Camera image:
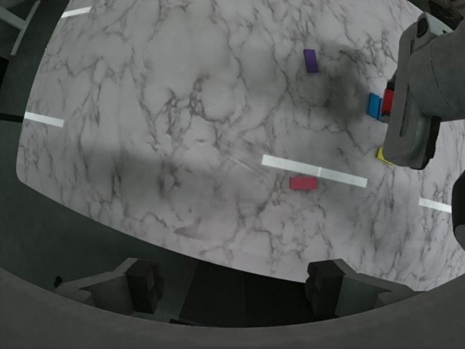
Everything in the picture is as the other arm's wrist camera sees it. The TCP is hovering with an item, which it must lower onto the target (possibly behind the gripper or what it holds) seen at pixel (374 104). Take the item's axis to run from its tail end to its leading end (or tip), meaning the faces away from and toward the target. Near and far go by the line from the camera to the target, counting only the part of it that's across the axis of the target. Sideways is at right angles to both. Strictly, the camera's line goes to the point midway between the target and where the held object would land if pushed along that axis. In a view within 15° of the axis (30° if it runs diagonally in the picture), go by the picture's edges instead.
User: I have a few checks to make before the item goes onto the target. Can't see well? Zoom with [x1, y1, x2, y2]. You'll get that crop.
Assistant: [330, 60, 430, 160]
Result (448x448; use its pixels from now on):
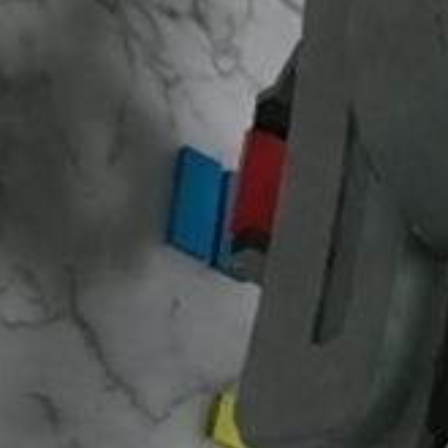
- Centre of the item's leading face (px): (256, 191)
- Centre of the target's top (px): (199, 201)
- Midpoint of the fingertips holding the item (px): (256, 190)
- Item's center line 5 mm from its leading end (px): (261, 188)
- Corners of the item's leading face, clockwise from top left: (244, 130), (288, 150), (266, 254), (222, 234)
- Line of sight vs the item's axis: 28°
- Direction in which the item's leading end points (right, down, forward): [0.28, -0.07, 0.96]
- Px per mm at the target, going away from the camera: 1.8
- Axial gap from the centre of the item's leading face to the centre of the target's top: 37.0 mm
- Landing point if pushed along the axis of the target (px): (202, 211)
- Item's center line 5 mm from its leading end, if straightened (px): (264, 188)
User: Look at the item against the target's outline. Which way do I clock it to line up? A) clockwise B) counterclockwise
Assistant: B
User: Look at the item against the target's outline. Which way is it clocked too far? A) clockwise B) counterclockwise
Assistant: A
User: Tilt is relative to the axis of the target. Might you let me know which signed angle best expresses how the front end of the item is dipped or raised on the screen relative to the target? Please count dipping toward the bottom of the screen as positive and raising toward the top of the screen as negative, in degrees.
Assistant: +5°
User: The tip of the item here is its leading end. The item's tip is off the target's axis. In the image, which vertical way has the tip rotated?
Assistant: Down
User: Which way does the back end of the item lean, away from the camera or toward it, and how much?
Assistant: Toward the camera, 14 degrees.
